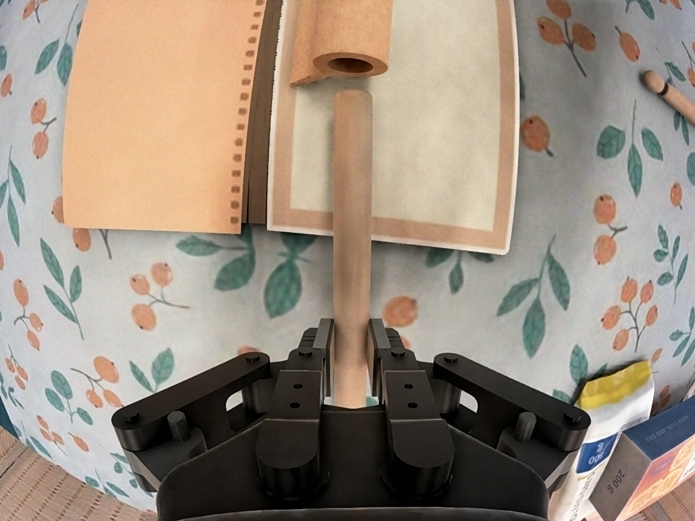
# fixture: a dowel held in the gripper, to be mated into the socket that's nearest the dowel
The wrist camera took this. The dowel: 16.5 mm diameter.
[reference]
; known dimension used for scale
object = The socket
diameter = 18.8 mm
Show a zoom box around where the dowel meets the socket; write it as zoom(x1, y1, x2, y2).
zoom(210, 0, 450, 240)
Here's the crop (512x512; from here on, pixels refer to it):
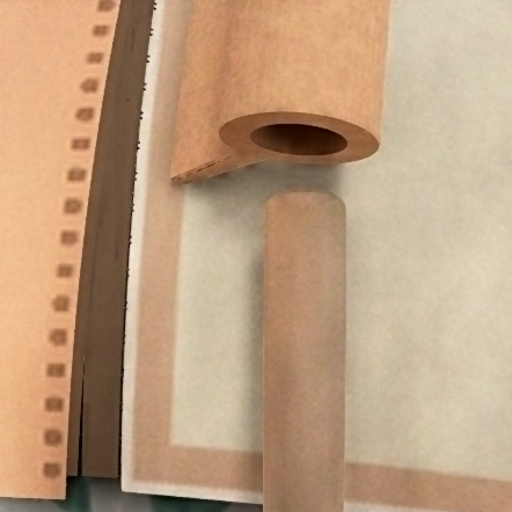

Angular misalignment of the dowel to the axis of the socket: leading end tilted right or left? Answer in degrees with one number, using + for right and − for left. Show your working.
Leading end at [305, 190]
50 mm back along its center line: [304, 431]
If it were straight, that would be at [285, 429]
The difference has a component of 18.9 px right
At about 4.93 px/mm, that's 18.9 / 4.93 = 3.8 mm
Its tail end leans asin(3.8 / 50) = 4° that way, so its leading end points left
=> -4

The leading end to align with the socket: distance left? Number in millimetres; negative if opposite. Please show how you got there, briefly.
Leading end at [305, 190], socket at [298, 140]
Gap along the axis ≈ 8.0 mm
Pushed straight in, it lands at [309, 154]
Its miss has a component of 11.7 px right
Scale that way ≈ 5.06 px/mm
Offset = 11.7 / 5.06 = 2.3 mm
=> 2.3

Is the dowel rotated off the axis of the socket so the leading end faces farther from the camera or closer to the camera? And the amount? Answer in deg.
1 degree farther

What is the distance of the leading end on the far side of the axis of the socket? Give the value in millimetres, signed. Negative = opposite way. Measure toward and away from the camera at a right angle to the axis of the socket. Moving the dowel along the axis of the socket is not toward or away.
8.6

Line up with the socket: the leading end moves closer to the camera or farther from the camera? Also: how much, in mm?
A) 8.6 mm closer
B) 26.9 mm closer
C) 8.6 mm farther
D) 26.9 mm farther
A
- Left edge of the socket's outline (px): [249, 137]
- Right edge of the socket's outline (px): [347, 145]
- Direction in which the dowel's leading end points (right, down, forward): [0.01, -0.97, -0.23]
